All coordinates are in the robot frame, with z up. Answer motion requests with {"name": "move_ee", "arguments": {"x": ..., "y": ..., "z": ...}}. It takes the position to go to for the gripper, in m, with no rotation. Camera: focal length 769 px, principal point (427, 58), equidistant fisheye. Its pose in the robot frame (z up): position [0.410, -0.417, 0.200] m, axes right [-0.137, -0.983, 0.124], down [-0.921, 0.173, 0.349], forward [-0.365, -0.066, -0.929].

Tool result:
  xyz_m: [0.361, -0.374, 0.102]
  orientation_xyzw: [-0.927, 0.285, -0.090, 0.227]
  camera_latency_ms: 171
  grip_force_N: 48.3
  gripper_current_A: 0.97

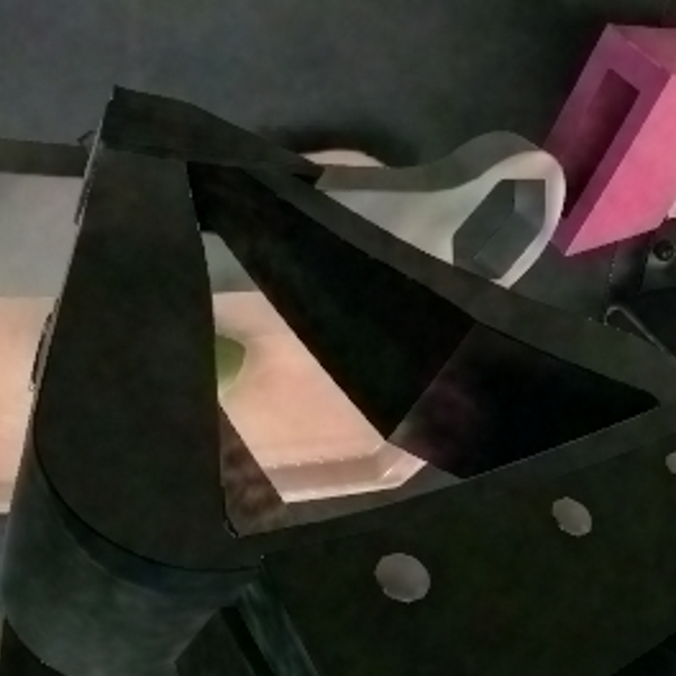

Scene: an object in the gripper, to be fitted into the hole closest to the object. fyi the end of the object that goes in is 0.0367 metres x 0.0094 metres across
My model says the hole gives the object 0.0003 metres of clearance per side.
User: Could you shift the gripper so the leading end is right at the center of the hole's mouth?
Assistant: {"name": "move_ee", "arguments": {"x": 0.370, "y": -0.389, "z": 0.090}}
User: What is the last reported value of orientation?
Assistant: [-0.927, 0.285, -0.090, 0.227]
